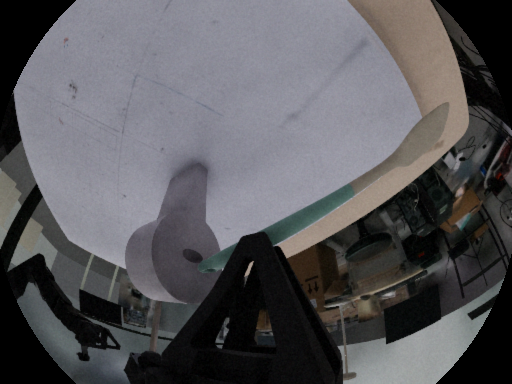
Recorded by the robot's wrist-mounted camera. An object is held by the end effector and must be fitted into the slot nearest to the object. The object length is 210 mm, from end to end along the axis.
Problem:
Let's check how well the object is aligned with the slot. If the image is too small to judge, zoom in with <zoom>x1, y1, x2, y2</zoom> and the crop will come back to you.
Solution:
<zoom>140, 230, 240, 330</zoom>
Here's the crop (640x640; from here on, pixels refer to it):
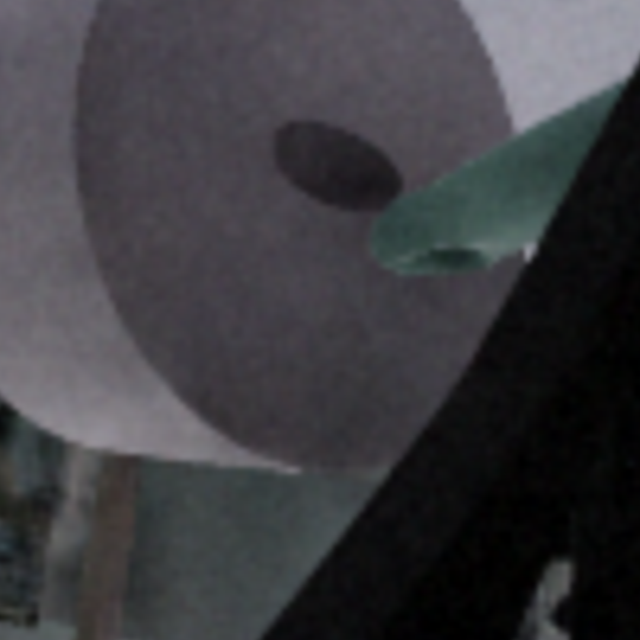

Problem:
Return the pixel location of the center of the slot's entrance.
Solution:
(340, 168)

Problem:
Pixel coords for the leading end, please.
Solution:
(385, 258)

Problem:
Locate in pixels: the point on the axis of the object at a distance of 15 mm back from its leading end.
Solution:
(492, 210)

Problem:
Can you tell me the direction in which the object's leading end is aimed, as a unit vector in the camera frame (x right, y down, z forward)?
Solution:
[-0.85, 0.50, 0.18]

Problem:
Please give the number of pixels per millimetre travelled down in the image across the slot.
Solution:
8.9

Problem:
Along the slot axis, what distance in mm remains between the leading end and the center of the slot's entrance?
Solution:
7.1 mm

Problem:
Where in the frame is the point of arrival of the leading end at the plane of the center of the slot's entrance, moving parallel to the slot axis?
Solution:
(340, 263)

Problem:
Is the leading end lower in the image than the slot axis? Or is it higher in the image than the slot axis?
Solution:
lower

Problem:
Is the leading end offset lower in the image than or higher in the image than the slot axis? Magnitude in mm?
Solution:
lower, 10.5 mm

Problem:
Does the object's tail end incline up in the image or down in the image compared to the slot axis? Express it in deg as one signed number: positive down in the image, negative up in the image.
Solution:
-13

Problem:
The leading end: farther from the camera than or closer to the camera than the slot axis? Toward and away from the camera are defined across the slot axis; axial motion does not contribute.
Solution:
closer

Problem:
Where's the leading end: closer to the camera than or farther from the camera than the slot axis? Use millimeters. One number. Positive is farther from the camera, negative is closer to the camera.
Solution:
-2.9
